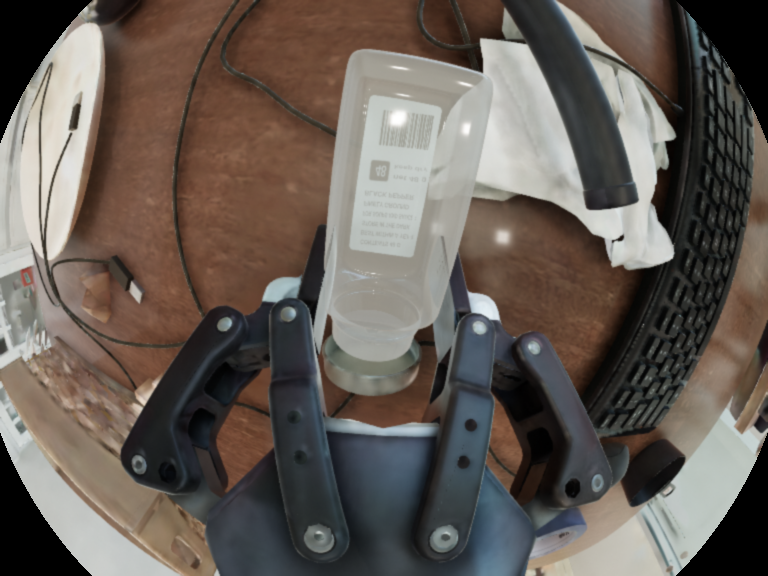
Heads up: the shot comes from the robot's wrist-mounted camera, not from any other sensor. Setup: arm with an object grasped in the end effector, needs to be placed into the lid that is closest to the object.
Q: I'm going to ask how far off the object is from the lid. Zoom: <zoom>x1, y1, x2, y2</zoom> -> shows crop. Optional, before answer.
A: <zoom>190, 10, 620, 440</zoom>
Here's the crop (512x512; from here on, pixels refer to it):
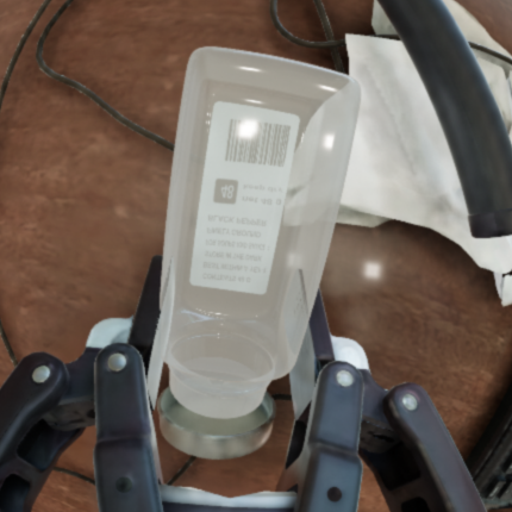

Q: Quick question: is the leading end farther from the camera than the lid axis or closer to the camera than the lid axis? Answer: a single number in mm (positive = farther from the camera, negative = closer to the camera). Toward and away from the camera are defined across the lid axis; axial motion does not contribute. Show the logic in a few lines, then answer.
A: Leading end at (217, 385), lid at (217, 402)
Gap along the axis ≈ 6.0 mm
Pushed straight in, it lands at (216, 398)
Its miss has a component of 3.4 px farther from the camera
Scale that way ≈ 1.3 px/mm
Offset = 3.4 / 1.3 = 2.6 mm
=> 2.6

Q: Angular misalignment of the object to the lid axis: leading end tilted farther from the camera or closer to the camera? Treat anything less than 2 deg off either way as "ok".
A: Farther

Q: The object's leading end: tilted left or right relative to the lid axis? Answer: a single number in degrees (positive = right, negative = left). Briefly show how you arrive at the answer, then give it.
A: Leading end at (217, 385)
50 mm back along its center line: (239, 257)
If it were straight, that would be at (225, 250)
The difference has a component of 13.8 px right
At about 3.11 px/mm, that's 13.8 / 3.11 = 4.4 mm
Its back end leans asin(4.4 / 50) = 5° that way, so its leading end points left
=> -5
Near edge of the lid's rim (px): (215, 434)
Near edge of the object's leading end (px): (214, 418)
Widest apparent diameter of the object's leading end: 96 px
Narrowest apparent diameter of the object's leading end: 59 px
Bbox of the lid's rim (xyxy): [161, 377, 272, 433]
